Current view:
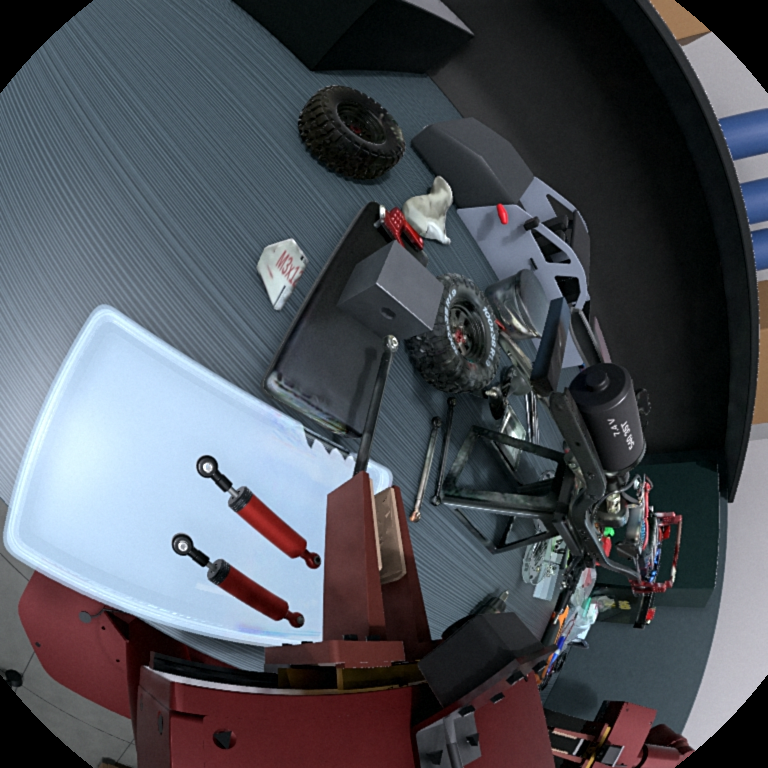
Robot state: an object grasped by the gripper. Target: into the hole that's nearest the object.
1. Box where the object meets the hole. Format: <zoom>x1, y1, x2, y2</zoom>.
<zoom>350, 300, 450, 400</zoom>
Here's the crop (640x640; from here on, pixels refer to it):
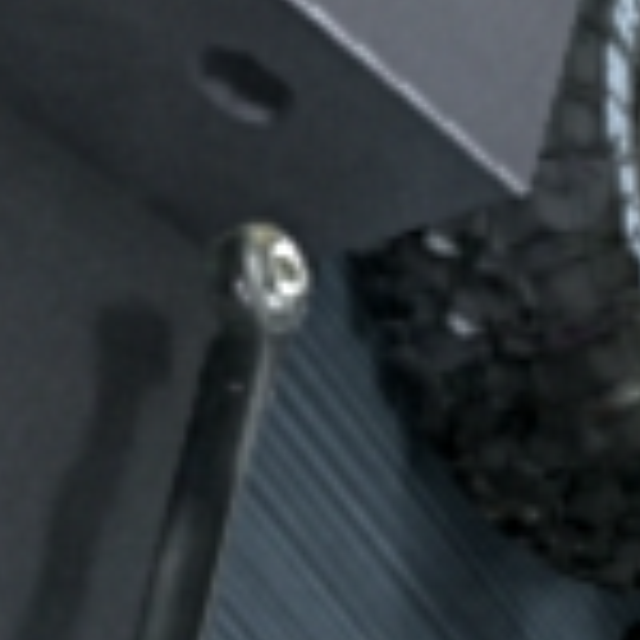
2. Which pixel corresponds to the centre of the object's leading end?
(265, 238)
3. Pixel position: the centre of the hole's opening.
(241, 86)
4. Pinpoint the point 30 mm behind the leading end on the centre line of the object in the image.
(197, 531)
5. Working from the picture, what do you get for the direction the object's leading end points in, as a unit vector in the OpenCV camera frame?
[0.19, -0.85, 0.49]
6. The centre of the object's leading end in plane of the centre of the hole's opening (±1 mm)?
no
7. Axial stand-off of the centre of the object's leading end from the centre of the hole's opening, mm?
16 mm
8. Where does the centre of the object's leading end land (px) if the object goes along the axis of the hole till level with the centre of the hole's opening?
(314, 97)
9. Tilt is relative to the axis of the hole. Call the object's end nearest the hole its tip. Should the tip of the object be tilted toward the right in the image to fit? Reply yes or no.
yes
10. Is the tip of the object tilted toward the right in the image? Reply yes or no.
no
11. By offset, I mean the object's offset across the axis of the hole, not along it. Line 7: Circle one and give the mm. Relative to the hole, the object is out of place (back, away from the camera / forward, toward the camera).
Forward, toward the camera, 2 mm
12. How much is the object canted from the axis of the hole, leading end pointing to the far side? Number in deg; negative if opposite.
+6.6
